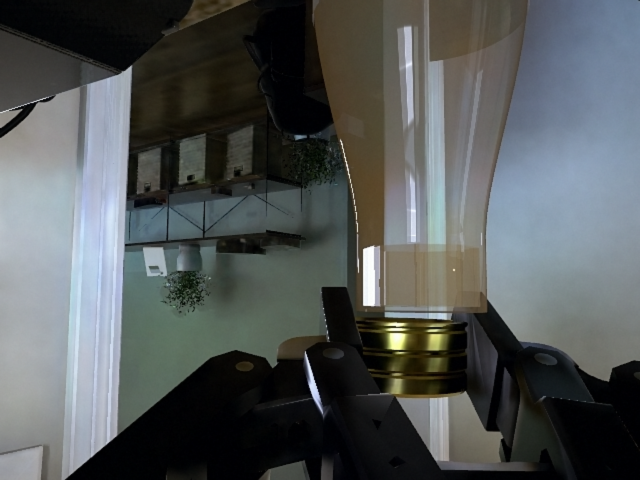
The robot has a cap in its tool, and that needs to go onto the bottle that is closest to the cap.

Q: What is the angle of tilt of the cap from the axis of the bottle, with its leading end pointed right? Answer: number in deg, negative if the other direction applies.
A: 1
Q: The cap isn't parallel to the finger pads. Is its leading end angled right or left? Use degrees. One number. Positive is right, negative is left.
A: 0
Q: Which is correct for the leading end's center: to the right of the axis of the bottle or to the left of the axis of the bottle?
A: Left
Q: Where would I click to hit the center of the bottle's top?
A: [420, 311]
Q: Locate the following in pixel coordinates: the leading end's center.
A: [403, 319]
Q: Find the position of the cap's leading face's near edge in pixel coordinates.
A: [403, 322]
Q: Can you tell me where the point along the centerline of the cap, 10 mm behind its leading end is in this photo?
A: [403, 356]
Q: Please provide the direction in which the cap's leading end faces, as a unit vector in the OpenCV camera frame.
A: [0.02, -1.00, 0.10]
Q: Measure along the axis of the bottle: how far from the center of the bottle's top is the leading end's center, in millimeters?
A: 3 mm
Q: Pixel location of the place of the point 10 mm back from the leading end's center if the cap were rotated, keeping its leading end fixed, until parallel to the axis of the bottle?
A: [404, 356]
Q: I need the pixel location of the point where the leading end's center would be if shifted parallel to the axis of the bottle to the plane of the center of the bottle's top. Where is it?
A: [403, 309]
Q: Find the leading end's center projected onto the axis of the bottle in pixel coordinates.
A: [420, 322]
